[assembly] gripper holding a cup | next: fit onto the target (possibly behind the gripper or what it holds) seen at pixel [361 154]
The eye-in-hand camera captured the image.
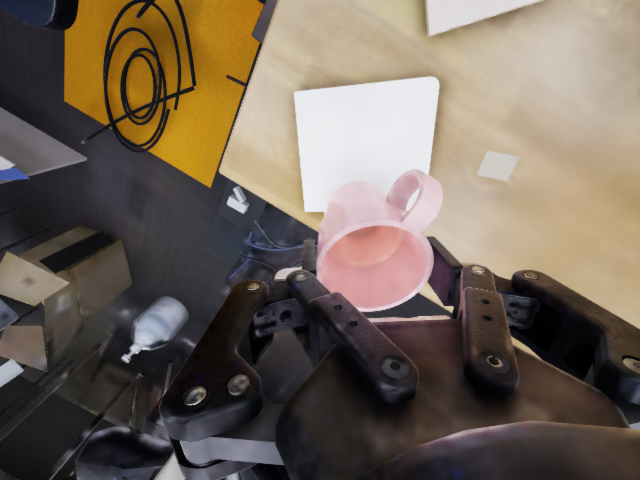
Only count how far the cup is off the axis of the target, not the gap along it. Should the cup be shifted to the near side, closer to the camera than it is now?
Yes
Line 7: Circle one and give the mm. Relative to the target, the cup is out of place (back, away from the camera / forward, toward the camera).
Back, away from the camera, 32 mm
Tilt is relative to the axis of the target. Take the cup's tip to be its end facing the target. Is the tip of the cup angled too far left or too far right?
Too far left
